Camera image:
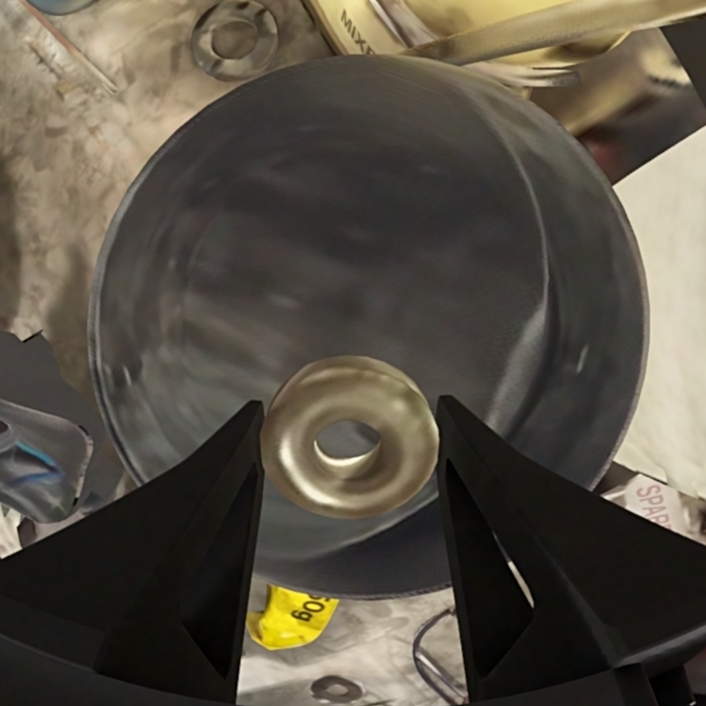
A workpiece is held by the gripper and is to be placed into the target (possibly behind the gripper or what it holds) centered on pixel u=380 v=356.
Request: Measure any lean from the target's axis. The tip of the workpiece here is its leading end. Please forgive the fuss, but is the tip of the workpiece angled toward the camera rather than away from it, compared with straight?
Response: Yes

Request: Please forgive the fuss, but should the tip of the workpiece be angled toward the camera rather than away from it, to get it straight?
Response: No

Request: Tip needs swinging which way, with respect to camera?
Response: Away from the camera.

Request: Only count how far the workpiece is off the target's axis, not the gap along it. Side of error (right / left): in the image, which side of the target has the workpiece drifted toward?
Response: Left

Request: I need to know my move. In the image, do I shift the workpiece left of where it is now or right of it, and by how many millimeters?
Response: Right of it, 11 mm

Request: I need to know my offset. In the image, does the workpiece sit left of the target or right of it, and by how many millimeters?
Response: Left of it, 11 mm

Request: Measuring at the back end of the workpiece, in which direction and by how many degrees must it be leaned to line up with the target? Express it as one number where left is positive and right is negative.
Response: -2°

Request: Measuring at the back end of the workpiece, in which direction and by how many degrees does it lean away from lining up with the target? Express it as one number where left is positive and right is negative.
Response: +2°

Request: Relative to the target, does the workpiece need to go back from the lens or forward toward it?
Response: Forward toward the lens, 16 mm.

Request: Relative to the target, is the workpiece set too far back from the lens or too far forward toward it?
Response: Too far back from the lens, 16 mm.

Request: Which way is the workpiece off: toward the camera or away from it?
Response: Away from the camera, 16 mm.
